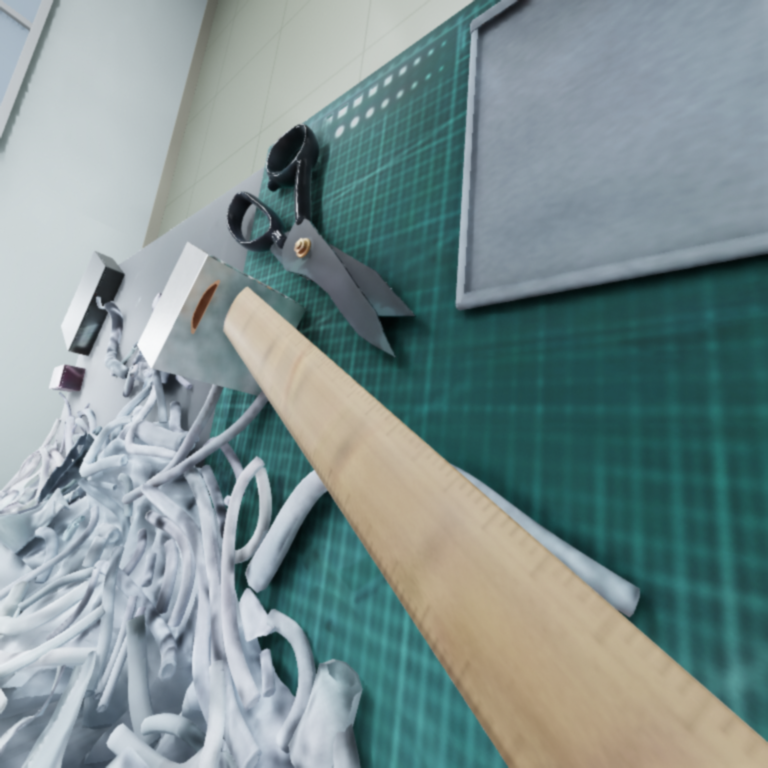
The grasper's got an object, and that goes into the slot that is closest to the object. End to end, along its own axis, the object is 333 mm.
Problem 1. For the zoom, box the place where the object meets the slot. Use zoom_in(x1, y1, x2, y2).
zoom_in(140, 250, 320, 430)
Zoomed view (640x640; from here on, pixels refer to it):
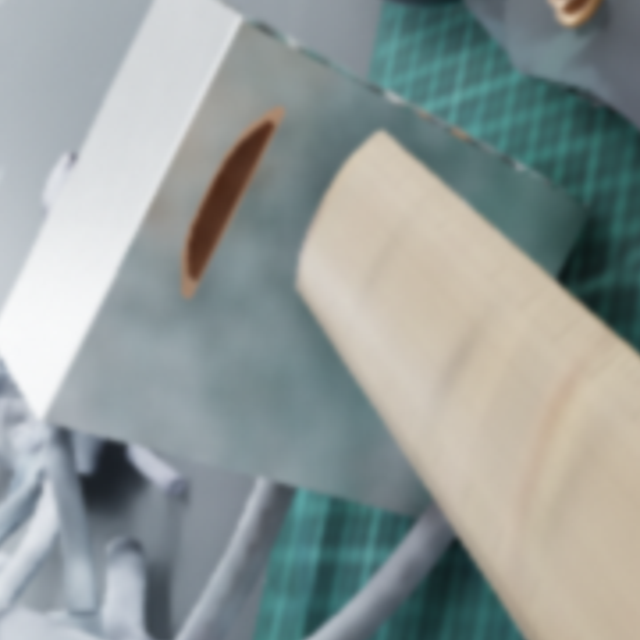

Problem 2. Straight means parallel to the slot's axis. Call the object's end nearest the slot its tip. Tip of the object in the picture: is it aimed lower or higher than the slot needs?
lower

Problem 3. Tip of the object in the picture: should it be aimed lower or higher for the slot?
higher

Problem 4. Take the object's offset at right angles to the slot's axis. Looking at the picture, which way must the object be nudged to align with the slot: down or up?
Down

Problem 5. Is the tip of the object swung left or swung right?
It's swung right.

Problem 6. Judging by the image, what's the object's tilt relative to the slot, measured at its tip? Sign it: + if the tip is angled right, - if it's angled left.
8°

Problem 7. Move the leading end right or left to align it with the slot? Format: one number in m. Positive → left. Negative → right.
0.010

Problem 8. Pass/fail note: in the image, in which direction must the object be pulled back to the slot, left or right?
Left

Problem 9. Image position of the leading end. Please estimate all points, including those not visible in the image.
(333, 207)

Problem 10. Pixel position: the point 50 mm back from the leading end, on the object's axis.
(428, 320)

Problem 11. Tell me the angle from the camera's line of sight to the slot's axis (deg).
24 deg

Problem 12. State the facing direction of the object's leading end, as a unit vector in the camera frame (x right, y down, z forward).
[-0.53, -0.42, 0.74]

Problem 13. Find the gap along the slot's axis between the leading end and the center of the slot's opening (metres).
0.018 m

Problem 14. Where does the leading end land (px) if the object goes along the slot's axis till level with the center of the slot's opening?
(287, 171)

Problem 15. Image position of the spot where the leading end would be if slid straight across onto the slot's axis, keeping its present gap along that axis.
(264, 236)
